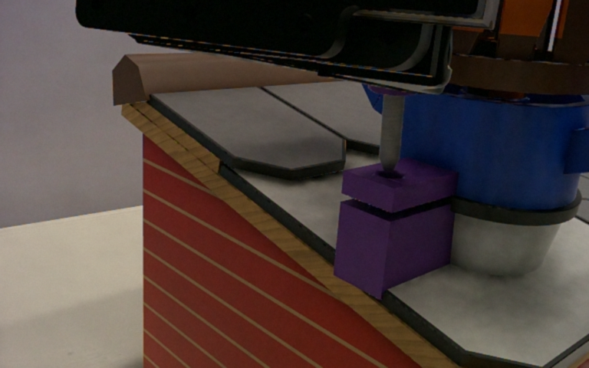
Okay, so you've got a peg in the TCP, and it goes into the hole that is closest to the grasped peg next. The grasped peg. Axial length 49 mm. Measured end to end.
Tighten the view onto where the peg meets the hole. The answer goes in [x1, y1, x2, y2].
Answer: [300, 70, 450, 220]
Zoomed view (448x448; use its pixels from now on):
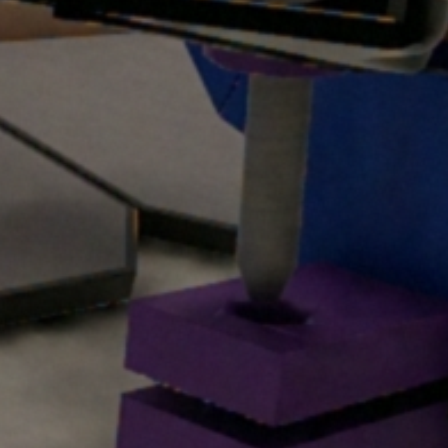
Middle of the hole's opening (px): (268, 310)
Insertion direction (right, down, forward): [-0.07, 0.95, 0.30]
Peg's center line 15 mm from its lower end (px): (275, 153)
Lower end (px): (263, 299)
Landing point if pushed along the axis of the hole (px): (261, 316)
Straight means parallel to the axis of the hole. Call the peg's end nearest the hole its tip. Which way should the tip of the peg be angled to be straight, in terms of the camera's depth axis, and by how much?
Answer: Toward the camera, 4°
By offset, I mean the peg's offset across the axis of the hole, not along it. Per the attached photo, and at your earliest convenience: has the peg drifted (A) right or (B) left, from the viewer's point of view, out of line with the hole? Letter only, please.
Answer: B
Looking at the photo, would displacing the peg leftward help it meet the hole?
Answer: No
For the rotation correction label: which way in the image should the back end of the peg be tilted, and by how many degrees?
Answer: Right, 2°
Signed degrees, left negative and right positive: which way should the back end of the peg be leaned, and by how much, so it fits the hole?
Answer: +2°
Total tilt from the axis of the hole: 4°
